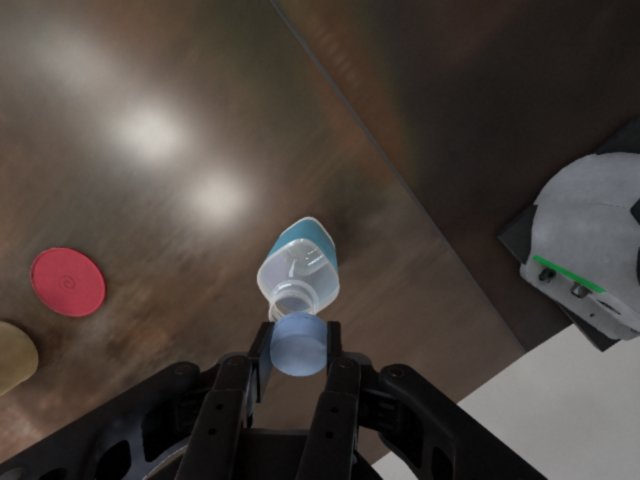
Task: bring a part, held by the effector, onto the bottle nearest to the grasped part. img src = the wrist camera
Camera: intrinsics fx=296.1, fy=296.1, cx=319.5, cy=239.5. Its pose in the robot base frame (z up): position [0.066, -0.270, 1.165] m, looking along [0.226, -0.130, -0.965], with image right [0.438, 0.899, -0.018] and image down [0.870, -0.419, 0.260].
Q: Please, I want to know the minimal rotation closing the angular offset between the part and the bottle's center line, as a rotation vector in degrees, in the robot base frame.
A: [-5, -10, 0]

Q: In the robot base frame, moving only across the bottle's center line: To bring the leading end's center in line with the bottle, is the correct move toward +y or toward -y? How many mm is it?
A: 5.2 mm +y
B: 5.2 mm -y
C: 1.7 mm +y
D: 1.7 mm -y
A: B

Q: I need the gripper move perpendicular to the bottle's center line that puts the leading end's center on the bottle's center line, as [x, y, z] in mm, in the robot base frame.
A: [-5.5, -5.2, 0.0]

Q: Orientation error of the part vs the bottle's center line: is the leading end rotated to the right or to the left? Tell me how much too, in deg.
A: 2° left

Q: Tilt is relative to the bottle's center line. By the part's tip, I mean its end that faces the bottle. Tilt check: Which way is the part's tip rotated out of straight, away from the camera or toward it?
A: The tip is rotated 11° toward the camera.

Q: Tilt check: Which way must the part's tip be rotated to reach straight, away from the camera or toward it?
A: The tip must be rotated 11° away from the camera.

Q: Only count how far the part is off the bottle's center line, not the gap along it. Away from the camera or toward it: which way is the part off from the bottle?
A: away

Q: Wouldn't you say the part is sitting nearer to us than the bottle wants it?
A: No

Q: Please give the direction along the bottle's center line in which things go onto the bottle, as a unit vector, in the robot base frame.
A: [0.00, 0.00, -1.00]
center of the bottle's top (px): (291, 316)
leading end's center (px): (301, 333)
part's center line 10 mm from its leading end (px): (299, 347)
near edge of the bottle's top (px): (294, 295)
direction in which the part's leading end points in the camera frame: [0.02, -0.44, 0.90]
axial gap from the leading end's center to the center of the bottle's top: 14.3 mm
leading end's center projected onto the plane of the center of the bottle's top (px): (303, 320)
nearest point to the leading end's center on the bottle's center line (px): (288, 329)
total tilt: 11°
